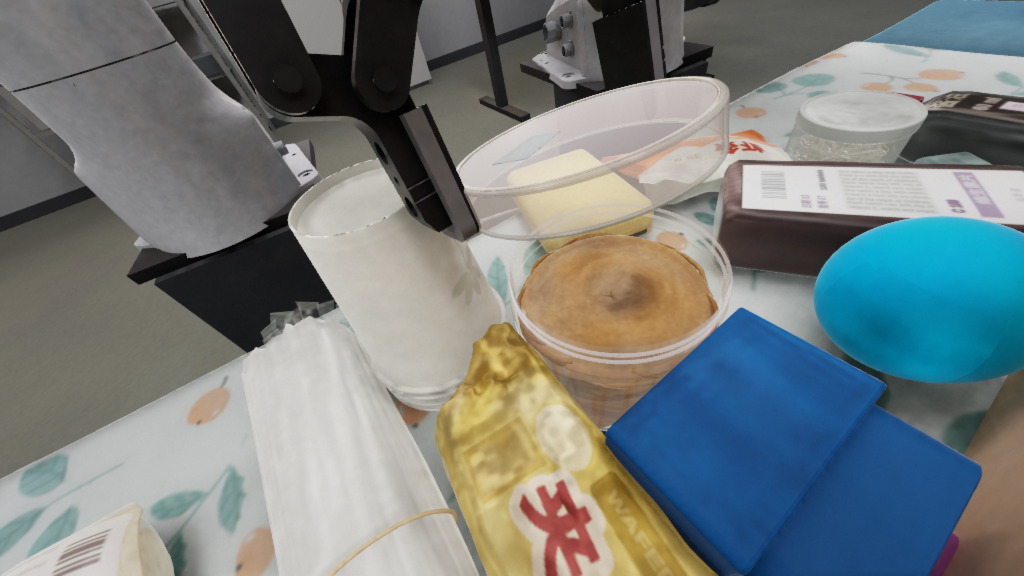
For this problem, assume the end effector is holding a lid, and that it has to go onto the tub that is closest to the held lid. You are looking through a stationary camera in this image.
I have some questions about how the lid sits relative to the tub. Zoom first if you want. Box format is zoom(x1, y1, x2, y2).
zoom(410, 0, 840, 430)
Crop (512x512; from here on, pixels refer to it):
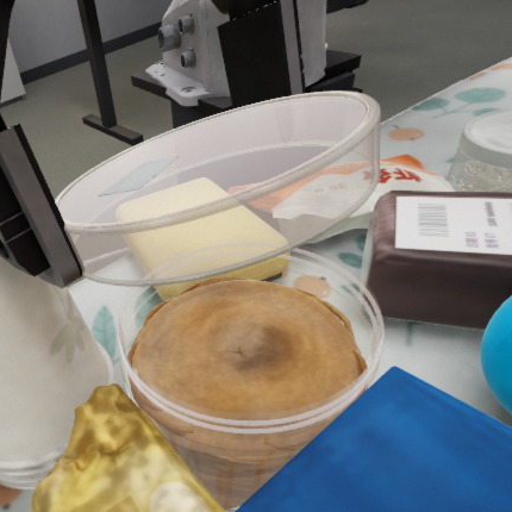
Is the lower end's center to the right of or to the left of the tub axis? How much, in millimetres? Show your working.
Lower end at (205, 205), tub at (239, 314)
Gap along the axis ≈ 33.7 mm
Pushed straight on, it lands at (209, 295)
Its miss has a component of 29.9 px to the left
Scale that way ≈ 3.12 px/mm
Offset = 29.9 / 3.12 = 9.6 mm
Answer: 9.6 mm left
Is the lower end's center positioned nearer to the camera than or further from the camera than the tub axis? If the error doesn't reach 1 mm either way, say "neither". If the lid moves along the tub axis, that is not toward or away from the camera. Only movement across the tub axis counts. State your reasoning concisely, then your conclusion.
Lower end at (205, 205), tub at (239, 314)
Gap along the axis ≈ 33.7 mm
Pushed straight on, it lands at (209, 295)
Its miss has a component of 20.6 px further from the camera
Scale that way ≈ 2.05 px/mm
Offset = 20.6 / 2.05 = 10.0 mm
Answer: further
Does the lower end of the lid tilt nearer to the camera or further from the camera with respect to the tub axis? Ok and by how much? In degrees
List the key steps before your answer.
If it were straight, the lid would be seen about 61° from end-on
It's seen about 70° from end-on
Its tail end leans 70 - 61 = 9° further from the camera, so its lower end points nearer to the camera
Answer: 9° nearer
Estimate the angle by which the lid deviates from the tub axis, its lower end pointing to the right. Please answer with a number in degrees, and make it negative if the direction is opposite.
10
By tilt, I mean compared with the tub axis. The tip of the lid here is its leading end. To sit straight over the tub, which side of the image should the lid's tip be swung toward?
Left
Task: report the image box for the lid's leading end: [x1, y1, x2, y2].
[69, 145, 380, 286]
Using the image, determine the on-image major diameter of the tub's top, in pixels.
268
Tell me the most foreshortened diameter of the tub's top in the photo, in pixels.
183
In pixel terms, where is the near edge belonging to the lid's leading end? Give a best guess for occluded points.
(194, 281)
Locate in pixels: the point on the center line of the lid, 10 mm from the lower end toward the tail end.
(197, 169)
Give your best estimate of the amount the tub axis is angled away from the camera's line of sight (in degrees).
46
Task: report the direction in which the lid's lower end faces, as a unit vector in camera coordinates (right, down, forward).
[0.33, 0.77, 0.55]
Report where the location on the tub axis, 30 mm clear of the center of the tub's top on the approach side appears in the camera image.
(242, 233)
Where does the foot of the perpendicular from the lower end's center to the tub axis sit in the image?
(242, 221)
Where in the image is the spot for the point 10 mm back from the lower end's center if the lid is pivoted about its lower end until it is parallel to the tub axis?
(204, 170)
